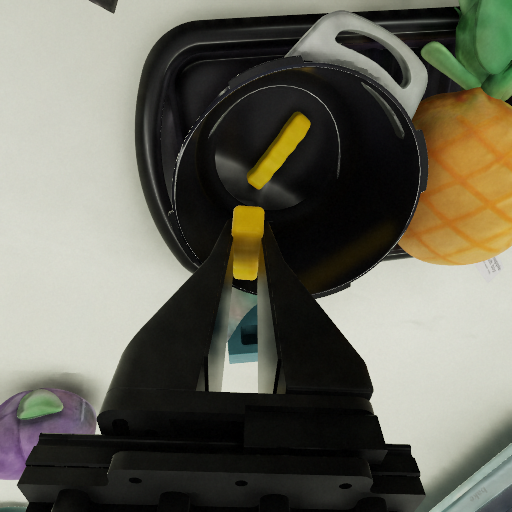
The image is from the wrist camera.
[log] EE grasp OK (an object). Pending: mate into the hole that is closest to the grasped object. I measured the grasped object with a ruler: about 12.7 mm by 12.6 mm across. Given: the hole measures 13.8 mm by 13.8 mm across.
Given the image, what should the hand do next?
Tilt the object's tail end 3° up in the image, pivoting on its leading end. Twist it 8° counterclockwise, as seen from its tail end. Shift the object 6.3 mm right and 11.6 mm down in the image. Then slide it straight in.
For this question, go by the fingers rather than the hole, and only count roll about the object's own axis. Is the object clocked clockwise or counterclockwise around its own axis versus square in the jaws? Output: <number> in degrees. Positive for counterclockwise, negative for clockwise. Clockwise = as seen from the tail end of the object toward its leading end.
-1
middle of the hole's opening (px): [250, 334]
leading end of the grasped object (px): [245, 270]
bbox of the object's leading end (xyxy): [233, 259, 256, 281]
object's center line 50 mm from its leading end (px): [247, 222]
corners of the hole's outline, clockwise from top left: [240, 325], [259, 324], [261, 343], [241, 345]
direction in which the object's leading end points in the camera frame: [-0.05, 0.40, 0.92]
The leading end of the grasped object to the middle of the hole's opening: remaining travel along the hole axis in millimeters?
Hard to tell from nearly end-on: probably 73 to 100 mm. A look from the side would settle it.
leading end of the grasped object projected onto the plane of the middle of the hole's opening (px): [241, 318]
